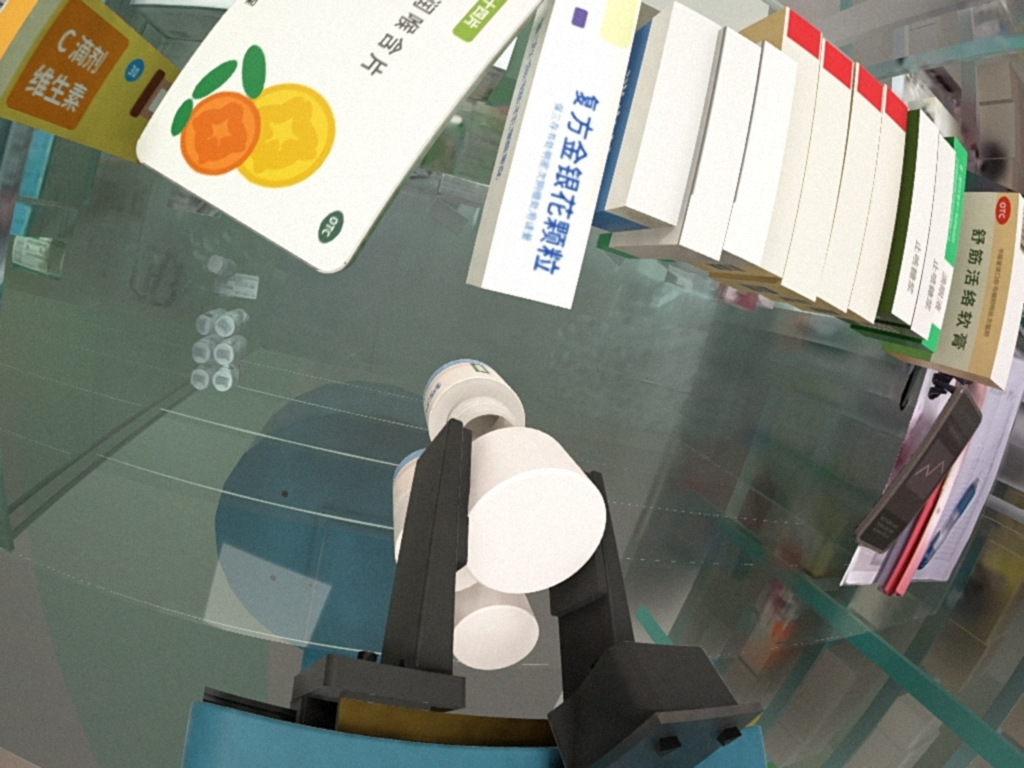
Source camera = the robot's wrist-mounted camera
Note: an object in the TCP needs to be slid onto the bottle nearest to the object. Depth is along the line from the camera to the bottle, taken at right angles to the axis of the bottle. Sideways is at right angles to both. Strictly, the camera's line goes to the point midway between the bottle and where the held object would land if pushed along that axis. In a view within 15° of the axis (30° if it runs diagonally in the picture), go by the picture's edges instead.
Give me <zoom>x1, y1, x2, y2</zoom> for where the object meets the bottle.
<zoom>420, 370, 620, 570</zoom>
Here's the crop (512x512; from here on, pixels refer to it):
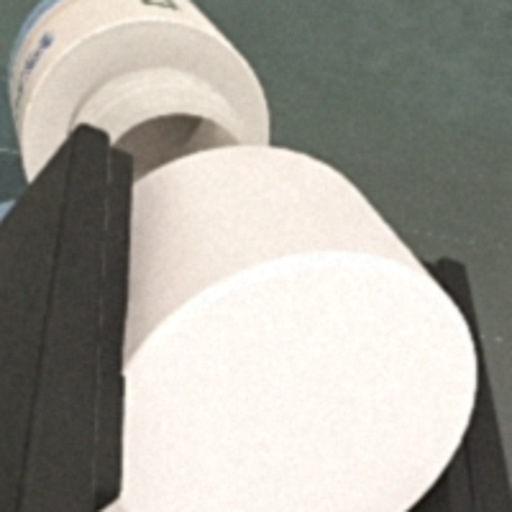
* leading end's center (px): (226, 300)
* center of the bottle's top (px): (174, 191)
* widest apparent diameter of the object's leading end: 339 px
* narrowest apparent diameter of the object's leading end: 278 px
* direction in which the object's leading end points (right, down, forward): [-0.28, -0.32, 0.90]
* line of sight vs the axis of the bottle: 23 degrees
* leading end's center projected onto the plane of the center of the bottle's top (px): (172, 196)

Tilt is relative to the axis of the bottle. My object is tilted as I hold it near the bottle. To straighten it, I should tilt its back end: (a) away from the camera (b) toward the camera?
b

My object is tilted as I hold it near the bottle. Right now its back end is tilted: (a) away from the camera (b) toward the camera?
a

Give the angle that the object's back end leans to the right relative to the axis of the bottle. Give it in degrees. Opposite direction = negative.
1
